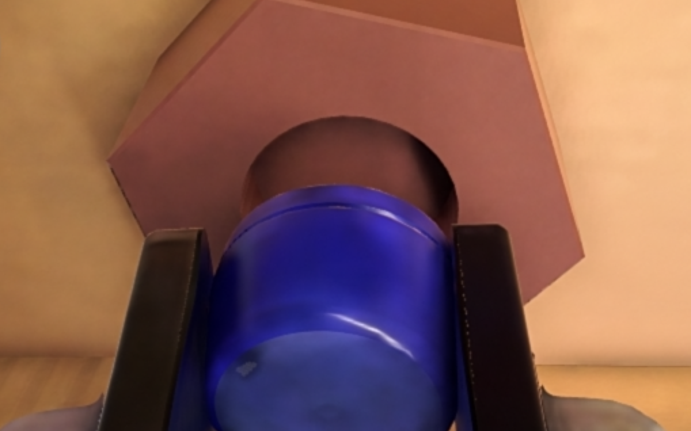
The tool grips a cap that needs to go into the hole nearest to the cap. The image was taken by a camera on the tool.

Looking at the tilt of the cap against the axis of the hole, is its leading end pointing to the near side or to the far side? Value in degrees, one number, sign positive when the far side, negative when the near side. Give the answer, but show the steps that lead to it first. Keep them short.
Leading end at [340, 273]
20 mm back along its center line: [329, 399]
If it were straight, that would be at [328, 384]
The difference has a component of 15.6 px to the far side
At about 6.99 px/mm, that's 15.6 / 6.99 = 2.2 mm
Its rear end leans asin(2.2 / 20) = 6° that way, so its leading end points to the near side
Final answer: -6

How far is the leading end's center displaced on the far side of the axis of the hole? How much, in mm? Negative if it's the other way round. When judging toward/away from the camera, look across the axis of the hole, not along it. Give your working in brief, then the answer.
Leading end at [340, 273], hole at [349, 212]
Gap along the axis ≈ 22.7 mm
Pushed straight in, it lands at [351, 178]
Its miss has a component of 34.1 px to the near side
Scale that way ≈ 5.86 px/mm
Offset = 34.1 / 5.86 = 5.8 mm
Final answer: -5.8
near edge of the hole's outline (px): [359, 116]
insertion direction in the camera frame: [0.04, -0.46, 0.89]
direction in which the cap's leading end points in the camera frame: [0.03, -0.56, 0.83]
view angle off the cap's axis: 43°
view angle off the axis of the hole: 34°
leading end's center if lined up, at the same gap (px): [338, 310]
